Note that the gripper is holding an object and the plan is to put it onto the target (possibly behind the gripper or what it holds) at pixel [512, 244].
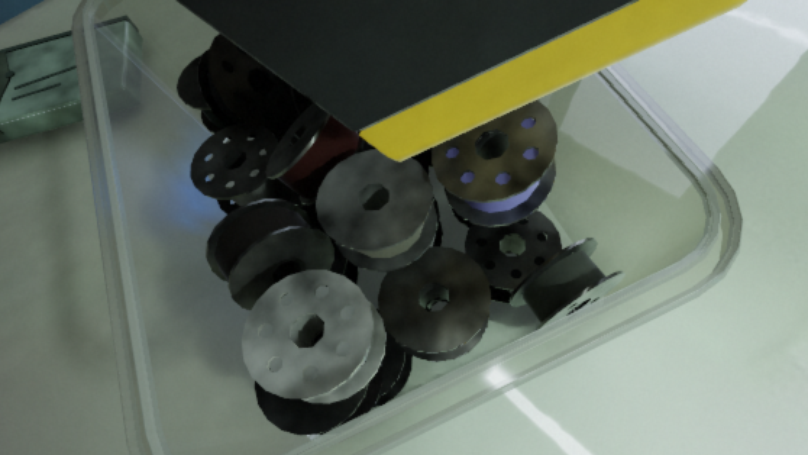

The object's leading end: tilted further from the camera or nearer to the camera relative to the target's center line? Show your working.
Leading end at (498, 176)
10 mm back along its center line: (490, 139)
If it were straight, that would be at (501, 134)
The difference has a component of 4.9 px nearer to the camera
At about 4.89 px/mm, that's 4.9 / 4.89 = 1.0 mm
Its top leans asin(1.0 / 10) = 6° that way, so its leading end points further from the camera
Final answer: further
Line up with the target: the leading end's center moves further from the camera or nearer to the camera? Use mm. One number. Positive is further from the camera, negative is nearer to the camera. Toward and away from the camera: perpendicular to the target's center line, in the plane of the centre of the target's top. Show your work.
Leading end at (498, 176), target at (512, 244)
Gap along the axis ≈ 13.6 mm
Pushed straight on, it lands at (494, 217)
Its miss has a component of 25.1 px further from the camera
Scale that way ≈ 3.94 px/mm
Offset = 25.1 / 3.94 = 6.4 mm
Final answer: -6.4
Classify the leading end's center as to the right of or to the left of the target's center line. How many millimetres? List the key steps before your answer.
Leading end at (498, 176), target at (512, 244)
Gap along the axis ≈ 13.6 mm
Pushed straight on, it lands at (494, 217)
Its miss has a component of 21.6 px to the left
Scale that way ≈ 4.55 px/mm
Offset = 21.6 / 4.55 = 4.7 mm
Final answer: 4.7 mm left
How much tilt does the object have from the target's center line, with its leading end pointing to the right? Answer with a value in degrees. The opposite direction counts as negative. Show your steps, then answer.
Leading end at (498, 176)
10 mm back along its center line: (490, 139)
If it were straight, that would be at (501, 134)
The difference has a component of 10.1 px to the left
At about 6.18 px/mm, that's 10.1 / 6.18 = 1.6 mm
Its top leans asin(1.6 / 10) = 9° that way, so its leading end points to the right
Final answer: 9
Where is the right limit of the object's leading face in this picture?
(555, 175)
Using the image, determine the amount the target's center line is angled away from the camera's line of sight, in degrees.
30
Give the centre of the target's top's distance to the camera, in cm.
8.0 cm
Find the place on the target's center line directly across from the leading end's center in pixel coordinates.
(520, 207)
